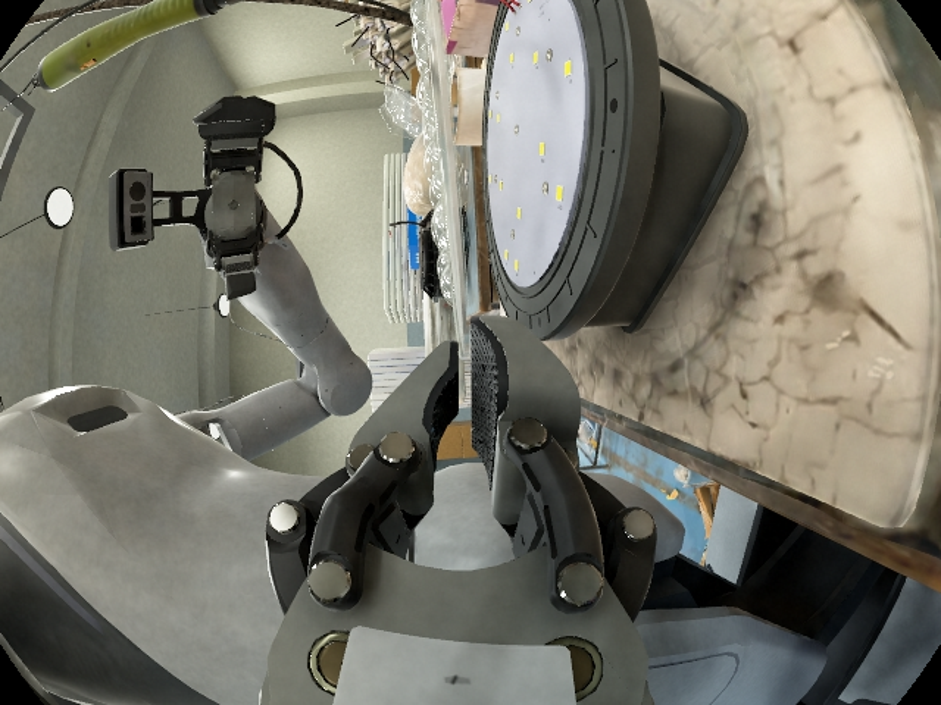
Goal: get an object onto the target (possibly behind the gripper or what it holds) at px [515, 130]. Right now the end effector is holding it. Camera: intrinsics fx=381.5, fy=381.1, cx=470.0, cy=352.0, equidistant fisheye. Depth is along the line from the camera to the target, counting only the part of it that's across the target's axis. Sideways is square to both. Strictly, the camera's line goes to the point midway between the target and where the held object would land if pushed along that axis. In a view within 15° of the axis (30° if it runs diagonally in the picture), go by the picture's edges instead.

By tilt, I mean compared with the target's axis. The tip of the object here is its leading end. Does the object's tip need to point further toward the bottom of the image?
Yes
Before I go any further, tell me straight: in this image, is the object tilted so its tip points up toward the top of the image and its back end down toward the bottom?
Yes
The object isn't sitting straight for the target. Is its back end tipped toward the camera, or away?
Away
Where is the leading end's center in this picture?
(444, 145)
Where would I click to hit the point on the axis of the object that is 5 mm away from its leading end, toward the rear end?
(433, 146)
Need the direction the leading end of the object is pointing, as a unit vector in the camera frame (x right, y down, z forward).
[0.99, -0.12, 0.03]
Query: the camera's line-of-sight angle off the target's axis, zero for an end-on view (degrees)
76 degrees
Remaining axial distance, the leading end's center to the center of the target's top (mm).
34 mm
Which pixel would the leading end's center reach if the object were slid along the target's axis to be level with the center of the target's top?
(515, 147)
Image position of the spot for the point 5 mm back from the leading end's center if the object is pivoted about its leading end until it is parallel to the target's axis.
(433, 145)
